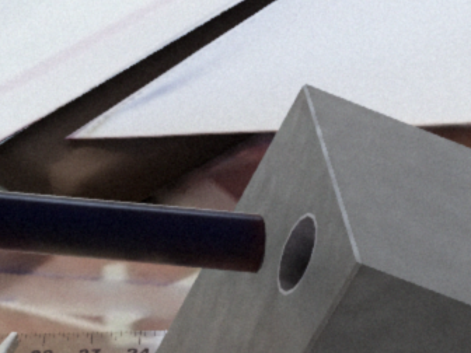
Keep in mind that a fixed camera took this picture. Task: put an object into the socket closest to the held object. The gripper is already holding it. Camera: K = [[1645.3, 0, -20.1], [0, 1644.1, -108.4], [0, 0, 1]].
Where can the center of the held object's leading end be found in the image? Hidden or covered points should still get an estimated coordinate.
[260, 243]
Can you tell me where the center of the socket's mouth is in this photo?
[296, 253]
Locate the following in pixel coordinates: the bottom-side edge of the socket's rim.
[284, 291]
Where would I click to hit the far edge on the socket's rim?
[284, 248]
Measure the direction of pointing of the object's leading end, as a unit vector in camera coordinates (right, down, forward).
[1.00, 0.09, 0.00]
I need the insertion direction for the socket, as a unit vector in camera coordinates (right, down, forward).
[0.92, 0.37, 0.11]
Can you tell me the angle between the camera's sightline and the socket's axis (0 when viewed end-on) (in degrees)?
69
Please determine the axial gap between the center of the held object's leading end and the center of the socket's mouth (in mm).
4
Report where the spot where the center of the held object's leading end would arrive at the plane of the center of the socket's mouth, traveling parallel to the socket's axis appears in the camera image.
[288, 254]
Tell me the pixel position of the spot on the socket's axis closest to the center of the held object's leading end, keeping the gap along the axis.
[268, 242]
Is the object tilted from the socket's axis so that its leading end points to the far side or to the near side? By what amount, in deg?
8° to the near side
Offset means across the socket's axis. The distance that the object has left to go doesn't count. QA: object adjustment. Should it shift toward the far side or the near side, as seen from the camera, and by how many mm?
Near side, 3 mm
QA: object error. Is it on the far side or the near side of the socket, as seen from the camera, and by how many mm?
Far side, 3 mm
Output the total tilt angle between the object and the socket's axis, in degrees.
18
